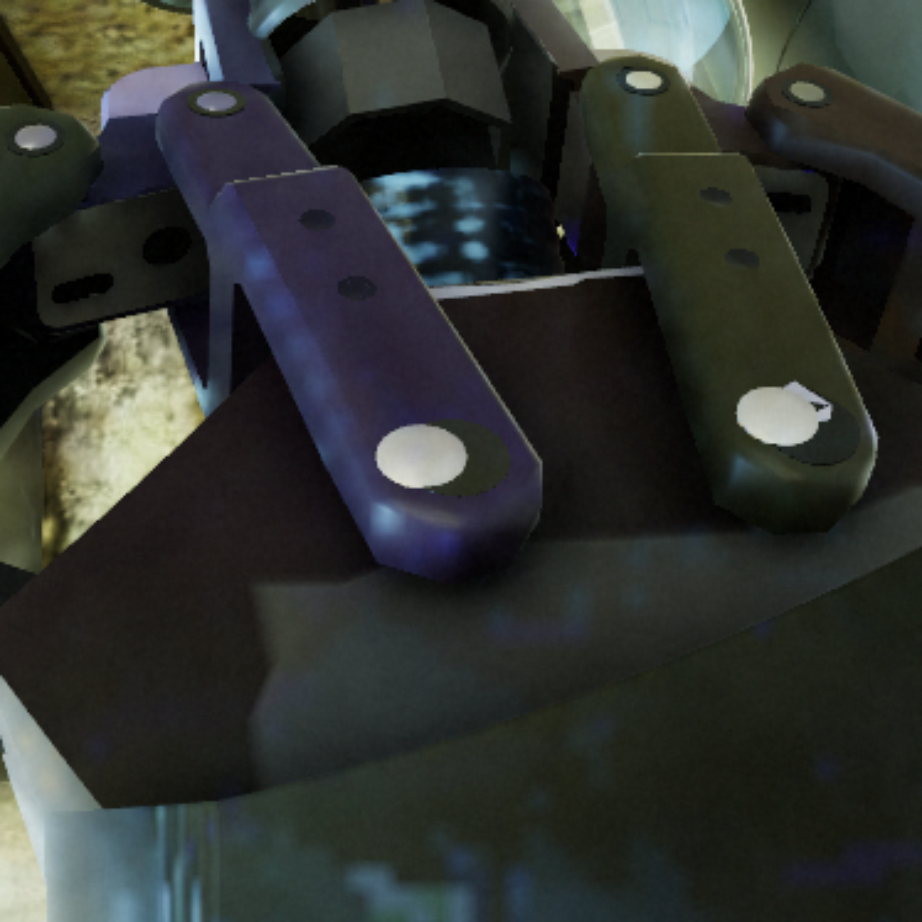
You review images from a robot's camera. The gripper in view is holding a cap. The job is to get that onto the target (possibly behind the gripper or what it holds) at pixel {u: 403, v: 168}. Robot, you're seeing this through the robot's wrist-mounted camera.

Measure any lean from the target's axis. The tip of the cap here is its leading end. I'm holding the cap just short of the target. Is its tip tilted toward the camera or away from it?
Toward the camera.
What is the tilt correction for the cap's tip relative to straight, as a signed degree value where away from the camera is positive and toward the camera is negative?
+10°
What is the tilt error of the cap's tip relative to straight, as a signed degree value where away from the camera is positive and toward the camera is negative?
-10°
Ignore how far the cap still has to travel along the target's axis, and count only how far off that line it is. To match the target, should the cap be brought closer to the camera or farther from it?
Closer
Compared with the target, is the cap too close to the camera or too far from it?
Too far
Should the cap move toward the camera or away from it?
toward
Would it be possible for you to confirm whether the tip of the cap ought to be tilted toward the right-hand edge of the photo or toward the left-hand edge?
It ought to be tilted toward the left-hand edge.
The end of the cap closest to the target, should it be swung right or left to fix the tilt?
It should be swung left.
